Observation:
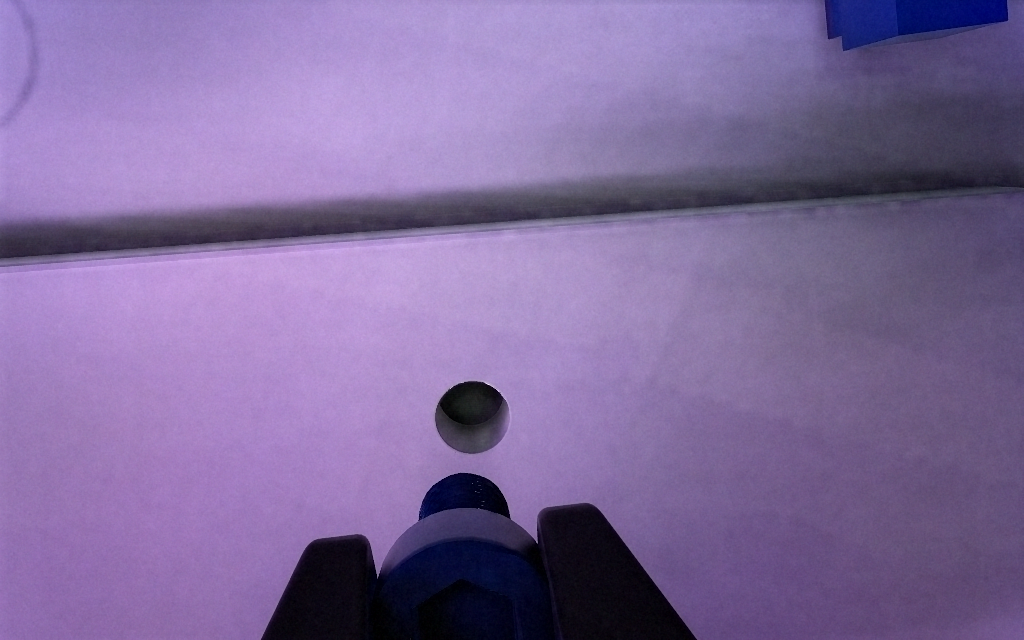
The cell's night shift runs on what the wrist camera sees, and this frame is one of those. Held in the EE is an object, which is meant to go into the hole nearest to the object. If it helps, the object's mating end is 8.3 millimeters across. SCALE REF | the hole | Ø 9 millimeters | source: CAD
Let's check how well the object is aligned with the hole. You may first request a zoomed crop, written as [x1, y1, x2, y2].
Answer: [300, 280, 660, 640]
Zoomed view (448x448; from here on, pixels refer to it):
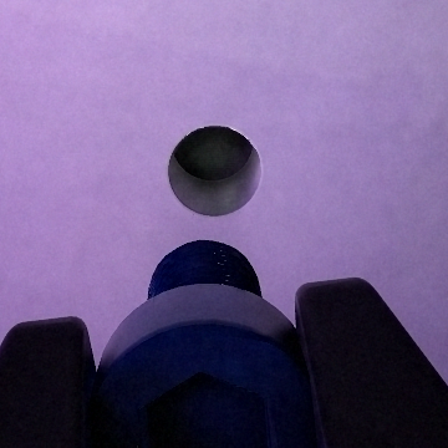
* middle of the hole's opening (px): (214, 171)
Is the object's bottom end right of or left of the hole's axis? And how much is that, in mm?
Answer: 1 mm left
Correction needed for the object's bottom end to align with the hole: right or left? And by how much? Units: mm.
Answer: 1 mm right
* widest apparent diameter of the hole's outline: 91 px
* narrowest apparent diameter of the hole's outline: 88 px
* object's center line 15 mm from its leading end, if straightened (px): (207, 372)
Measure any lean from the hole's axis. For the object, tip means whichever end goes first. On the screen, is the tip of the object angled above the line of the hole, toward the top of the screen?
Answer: No
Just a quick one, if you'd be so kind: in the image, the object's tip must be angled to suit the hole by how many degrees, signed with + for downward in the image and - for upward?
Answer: -4°
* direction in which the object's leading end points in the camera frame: [-0.04, -0.08, 1.00]
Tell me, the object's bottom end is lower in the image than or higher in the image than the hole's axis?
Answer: lower
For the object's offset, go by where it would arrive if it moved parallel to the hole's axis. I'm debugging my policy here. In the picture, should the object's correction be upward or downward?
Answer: Upward
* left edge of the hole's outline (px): (168, 171)
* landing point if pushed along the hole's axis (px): (200, 179)
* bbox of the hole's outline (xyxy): [169, 126, 260, 215]
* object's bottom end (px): (204, 292)
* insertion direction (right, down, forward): [-0.06, -0.15, 0.99]
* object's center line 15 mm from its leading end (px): (202, 356)
